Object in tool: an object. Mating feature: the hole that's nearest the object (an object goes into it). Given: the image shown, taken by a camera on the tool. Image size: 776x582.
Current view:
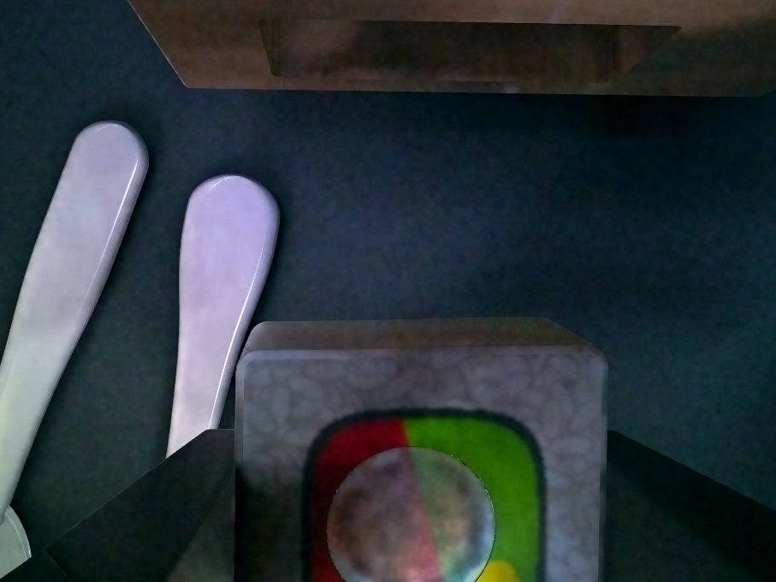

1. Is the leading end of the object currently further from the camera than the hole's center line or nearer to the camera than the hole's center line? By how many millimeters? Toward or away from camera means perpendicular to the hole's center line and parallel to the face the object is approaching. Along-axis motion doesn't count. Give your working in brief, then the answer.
Leading end at [413, 329], hole at [455, 54]
Gap along the axis ≈ 28.3 mm
Pushed straight in, it lands at [415, 72]
Its miss has a component of 17.4 px further from the camera
Scale that way ≈ 2.29 px/mm
Offset = 17.4 / 2.29 = 7.6 mm
=> 7.6 mm further
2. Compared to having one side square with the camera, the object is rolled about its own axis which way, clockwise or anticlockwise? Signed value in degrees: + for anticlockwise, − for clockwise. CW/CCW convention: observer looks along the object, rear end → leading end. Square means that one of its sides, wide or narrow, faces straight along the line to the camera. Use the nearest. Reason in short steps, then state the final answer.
Across its leading end, its midline runs from [245, 330] to [579, 328]
Square to the camera, that would run from [247, 328] to [583, 330]
So it's rolled about 6° clockwise
=> -6
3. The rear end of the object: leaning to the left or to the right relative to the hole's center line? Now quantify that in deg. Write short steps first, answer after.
Leading end at [413, 329]
20 mm back along its center line: [413, 509]
If it were straight, that would be at [411, 515]
The difference has a component of 0.7 px to the right
At about 9.19 px/mm, that's 0.7 / 9.19 = 0.1 mm
Its rear end leans asin(0.1 / 20) = 0° that way
=> 0°
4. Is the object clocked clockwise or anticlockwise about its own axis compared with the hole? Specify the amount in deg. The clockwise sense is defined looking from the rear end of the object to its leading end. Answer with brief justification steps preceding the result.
Across its leading end, its midline runs from [245, 330] to [579, 328]
Matched to the hole, that would run from [245, 330] to [580, 328]
So it's rolled about 1° clockwise
=> 1° clockwise
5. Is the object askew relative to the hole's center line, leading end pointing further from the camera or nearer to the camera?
nearer
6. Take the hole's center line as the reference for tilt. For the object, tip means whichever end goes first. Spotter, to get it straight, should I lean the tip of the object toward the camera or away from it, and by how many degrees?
Away from the camera, 7°
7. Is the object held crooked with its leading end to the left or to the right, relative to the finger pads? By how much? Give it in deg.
1° left
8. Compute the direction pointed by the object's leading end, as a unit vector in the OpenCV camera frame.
[0.00, -1.00, -0.07]
